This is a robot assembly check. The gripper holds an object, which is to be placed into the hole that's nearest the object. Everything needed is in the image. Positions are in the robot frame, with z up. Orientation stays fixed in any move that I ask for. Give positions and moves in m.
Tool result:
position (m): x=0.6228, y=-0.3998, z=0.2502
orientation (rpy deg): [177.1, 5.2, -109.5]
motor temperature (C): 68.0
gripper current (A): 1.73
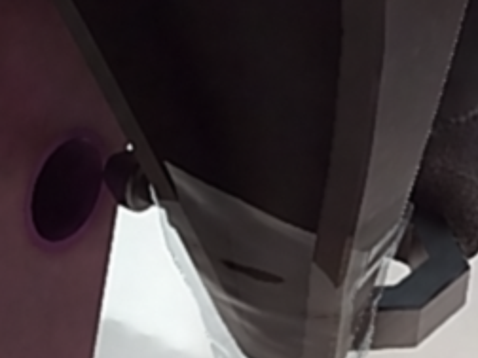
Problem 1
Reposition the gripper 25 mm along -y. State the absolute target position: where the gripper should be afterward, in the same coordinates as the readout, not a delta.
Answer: x=0.6228, y=-0.4248, z=0.2502
